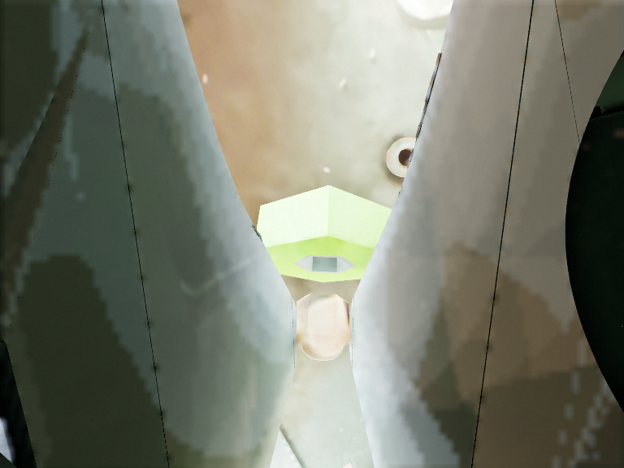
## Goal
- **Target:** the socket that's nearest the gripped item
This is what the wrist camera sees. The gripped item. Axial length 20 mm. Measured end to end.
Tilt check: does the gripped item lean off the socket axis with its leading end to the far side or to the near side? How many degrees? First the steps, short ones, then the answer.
If it were straight, the gripped item would be seen about 80° from end-on
It's seen about 72° from end-on
Its tail end leans 80 - 72 = 8° to the near side, so its leading end points to the far side
Final answer: Far side, 8 degrees

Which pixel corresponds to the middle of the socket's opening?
[324, 265]

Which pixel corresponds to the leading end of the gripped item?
[322, 299]

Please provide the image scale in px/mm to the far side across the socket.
0.8

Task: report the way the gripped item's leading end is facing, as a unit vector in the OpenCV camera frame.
[0.04, -0.85, 0.53]

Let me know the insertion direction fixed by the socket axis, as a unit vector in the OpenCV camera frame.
[0.05, -0.91, 0.41]

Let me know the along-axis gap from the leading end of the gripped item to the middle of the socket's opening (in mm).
13.7 mm

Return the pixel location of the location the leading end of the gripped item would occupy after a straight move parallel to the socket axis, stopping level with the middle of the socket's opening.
[324, 264]
